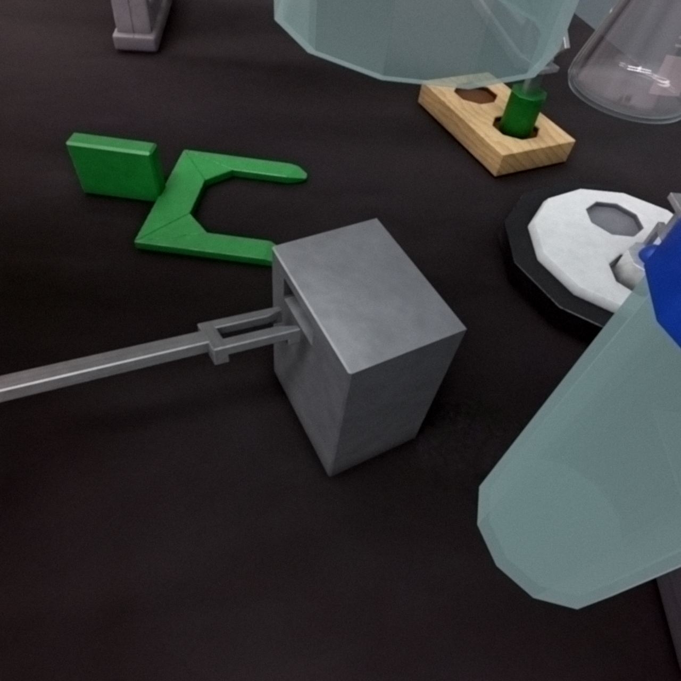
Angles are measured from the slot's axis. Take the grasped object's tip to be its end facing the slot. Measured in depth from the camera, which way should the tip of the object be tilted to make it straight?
Toward the camera

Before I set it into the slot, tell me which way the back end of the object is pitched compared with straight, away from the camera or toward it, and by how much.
Toward the camera by 4°

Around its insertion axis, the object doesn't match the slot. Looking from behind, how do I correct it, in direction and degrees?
Clockwise by 22°

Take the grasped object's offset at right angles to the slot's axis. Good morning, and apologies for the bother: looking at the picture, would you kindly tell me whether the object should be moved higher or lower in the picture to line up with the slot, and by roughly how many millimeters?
Higher, by 2.4 mm

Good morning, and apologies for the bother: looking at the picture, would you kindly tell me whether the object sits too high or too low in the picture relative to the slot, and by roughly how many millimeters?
Too low, by 2.4 mm

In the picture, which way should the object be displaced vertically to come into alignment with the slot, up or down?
Up

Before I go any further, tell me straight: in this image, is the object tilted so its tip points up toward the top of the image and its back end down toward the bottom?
No

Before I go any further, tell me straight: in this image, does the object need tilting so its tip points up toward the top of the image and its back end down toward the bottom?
Yes
